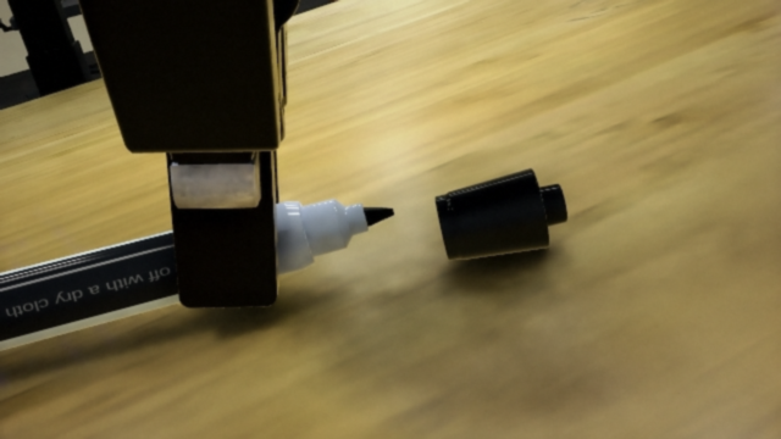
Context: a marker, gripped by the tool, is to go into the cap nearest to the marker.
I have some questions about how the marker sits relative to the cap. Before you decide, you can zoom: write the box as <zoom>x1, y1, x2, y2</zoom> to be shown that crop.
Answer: <zoom>220, 50, 490, 320</zoom>
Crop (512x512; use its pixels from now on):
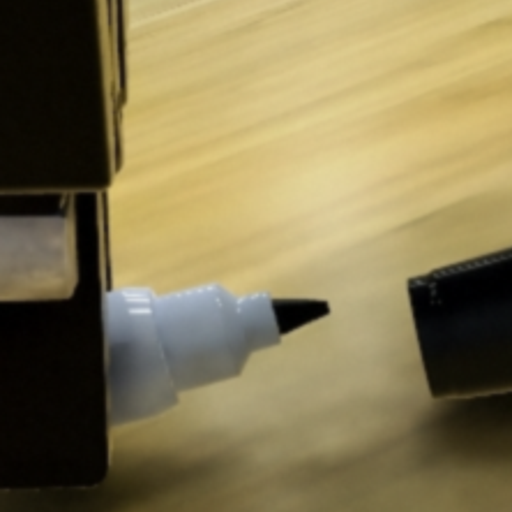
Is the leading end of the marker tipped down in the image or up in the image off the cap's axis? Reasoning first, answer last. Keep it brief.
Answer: Leading end at (328, 304)
20 mm back along its center line: (171, 345)
If it were straight, that would be at (171, 339)
The difference has a component of 6.6 px down in the image
At about 8.12 px/mm, that's 6.6 / 8.12 = 0.8 mm
Its back end leans asin(0.8 / 20) = 2° that way, so its leading end points up in the image
Answer: up
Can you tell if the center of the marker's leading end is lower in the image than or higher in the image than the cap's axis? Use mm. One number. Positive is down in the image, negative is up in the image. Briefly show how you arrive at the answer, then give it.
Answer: Leading end at (328, 304), cap at (419, 340)
Gap along the axis ≈ 10.1 mm
Pushed straight in, it lands at (408, 287)
Its miss has a component of 53.8 px up in the image
Scale that way ≈ 8.22 px/mm
Offset = 53.8 / 8.22 = 6.5 mm
Answer: -6.5
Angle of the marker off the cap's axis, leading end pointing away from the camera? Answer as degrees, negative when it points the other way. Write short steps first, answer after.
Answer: Leading end at (328, 304)
20 mm back along its center line: (171, 345)
If it were straight, that would be at (171, 339)
The difference has a component of 2.1 px closer to the camera
At about 1.41 px/mm, that's 2.1 / 1.41 = 1.5 mm
Its back end leans asin(1.5 / 20) = 4° that way, so its leading end points farther from the camera
Answer: 4
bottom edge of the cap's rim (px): (430, 392)
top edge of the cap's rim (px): (408, 287)
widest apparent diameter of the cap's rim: 107 px
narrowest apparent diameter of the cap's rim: 3 px
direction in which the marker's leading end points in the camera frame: [0.97, -0.25, -0.01]
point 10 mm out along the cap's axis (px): (339, 357)
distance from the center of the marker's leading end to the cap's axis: 6.8 mm
